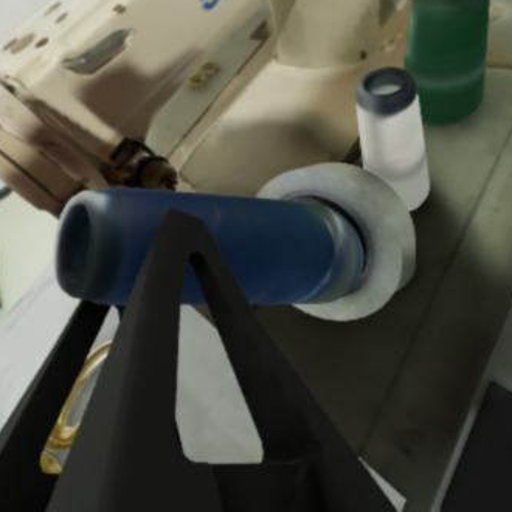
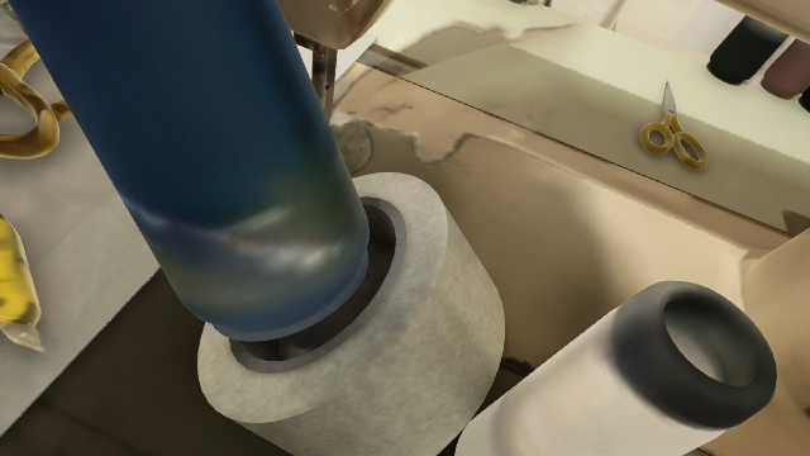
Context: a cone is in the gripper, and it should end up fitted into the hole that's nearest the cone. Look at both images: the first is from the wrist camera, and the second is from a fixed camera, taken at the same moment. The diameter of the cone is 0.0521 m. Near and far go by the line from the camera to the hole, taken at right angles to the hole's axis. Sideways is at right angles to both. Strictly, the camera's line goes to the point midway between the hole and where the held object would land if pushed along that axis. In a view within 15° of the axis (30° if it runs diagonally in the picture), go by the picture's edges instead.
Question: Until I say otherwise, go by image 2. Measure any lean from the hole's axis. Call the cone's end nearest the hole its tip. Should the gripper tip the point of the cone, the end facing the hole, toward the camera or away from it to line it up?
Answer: Toward the camera

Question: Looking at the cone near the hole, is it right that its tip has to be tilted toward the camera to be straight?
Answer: Yes

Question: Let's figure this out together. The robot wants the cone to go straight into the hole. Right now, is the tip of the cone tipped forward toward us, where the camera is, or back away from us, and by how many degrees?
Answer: Back away from us, 4 degrees.

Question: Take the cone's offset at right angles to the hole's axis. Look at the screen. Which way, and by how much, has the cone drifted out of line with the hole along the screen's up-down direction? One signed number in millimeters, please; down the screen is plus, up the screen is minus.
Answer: +6 mm

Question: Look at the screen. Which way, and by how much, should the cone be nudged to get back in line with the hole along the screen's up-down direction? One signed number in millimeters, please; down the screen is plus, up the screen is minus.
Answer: -6 mm

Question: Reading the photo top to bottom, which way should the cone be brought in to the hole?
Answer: Toward the top

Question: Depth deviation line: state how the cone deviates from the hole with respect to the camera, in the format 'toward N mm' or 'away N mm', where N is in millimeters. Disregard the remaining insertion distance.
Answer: toward 4 mm

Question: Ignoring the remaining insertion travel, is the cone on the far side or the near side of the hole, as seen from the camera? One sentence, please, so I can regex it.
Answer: It is on the near side.

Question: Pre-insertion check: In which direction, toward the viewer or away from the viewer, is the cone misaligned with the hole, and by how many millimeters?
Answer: Toward the viewer, 4 mm

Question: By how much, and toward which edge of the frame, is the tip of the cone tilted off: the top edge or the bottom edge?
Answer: 17° toward the bottom edge

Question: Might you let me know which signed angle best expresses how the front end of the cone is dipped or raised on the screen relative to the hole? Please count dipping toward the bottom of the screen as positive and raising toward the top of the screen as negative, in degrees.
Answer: +17°
